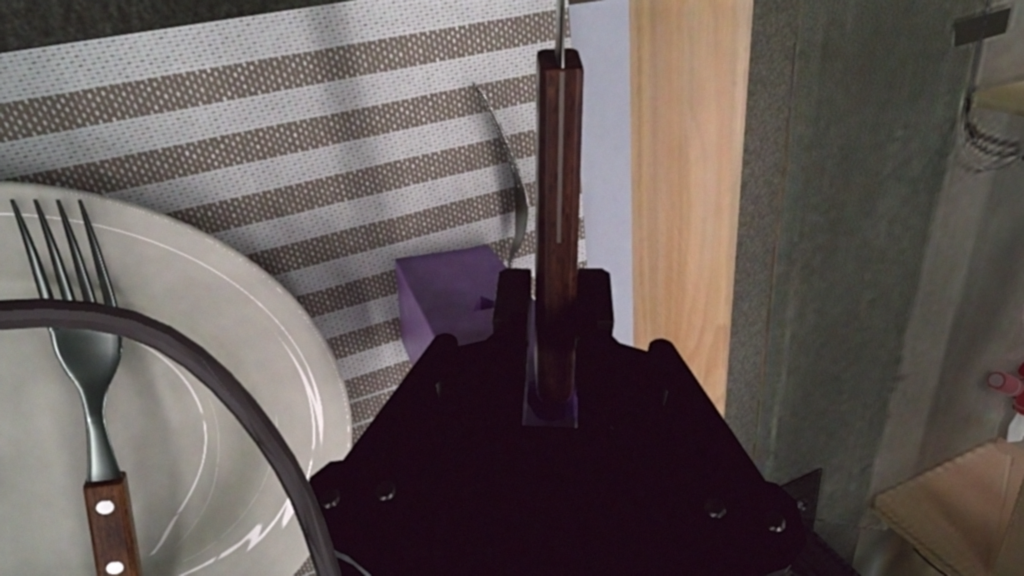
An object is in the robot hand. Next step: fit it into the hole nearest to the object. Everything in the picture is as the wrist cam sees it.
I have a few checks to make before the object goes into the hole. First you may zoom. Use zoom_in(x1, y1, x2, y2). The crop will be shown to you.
zoom_in(430, 230, 670, 470)
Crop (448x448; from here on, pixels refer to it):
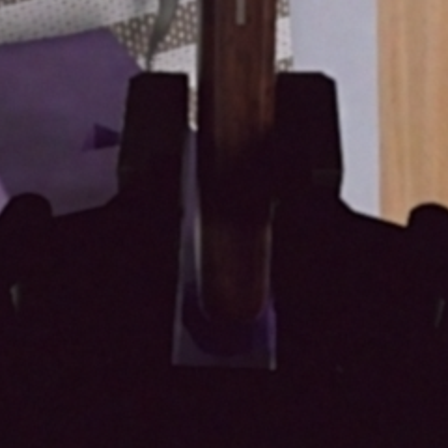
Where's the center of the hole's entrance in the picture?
x=227, y=313
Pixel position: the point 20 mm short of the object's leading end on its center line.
x=232, y=197
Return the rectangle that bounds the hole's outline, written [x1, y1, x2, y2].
[167, 274, 289, 356]
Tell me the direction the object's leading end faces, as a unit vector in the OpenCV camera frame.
[0.02, 0.80, 0.60]
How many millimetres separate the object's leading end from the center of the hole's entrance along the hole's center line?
3.4 mm
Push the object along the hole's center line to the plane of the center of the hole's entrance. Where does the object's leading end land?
x=229, y=314
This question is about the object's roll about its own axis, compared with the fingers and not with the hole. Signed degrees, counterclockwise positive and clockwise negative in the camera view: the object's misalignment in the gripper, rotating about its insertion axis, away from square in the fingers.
5.4°
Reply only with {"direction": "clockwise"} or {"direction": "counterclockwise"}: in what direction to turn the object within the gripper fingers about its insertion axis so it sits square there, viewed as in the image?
{"direction": "clockwise"}
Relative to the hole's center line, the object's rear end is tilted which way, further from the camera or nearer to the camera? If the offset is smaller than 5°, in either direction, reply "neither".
nearer
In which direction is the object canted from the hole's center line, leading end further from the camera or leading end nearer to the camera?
further
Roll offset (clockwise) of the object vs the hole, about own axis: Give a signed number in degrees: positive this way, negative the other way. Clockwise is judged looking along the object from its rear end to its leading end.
18.6
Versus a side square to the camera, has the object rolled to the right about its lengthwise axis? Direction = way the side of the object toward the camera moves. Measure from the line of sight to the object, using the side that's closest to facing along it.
yes
